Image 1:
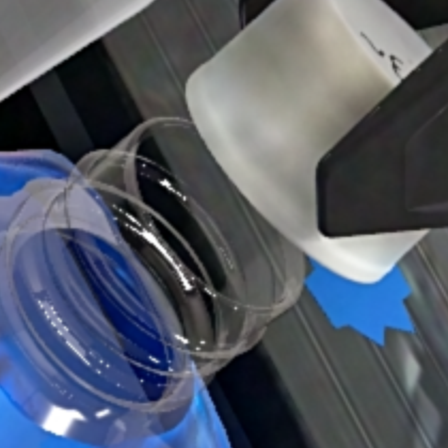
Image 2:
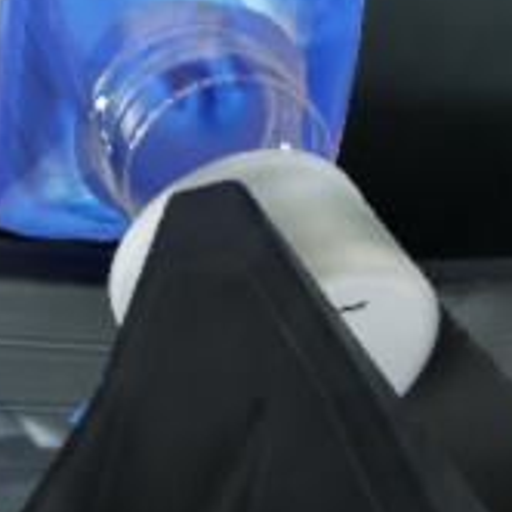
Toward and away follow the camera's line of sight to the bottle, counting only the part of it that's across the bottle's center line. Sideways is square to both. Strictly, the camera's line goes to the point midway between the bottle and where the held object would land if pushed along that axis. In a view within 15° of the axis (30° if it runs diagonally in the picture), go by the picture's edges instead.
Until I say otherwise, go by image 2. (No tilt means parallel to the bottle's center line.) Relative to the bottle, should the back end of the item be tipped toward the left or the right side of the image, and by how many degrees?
Toward the left side, 6 degrees
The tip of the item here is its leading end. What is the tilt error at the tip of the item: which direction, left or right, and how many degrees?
Left, 6°
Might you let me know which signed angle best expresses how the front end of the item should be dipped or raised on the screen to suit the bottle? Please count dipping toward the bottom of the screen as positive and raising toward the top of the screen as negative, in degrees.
+13°
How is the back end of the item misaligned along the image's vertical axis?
Tilted down
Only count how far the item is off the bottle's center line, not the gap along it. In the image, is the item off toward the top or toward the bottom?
Bottom
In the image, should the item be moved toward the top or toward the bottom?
Top
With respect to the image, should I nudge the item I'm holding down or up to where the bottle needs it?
up
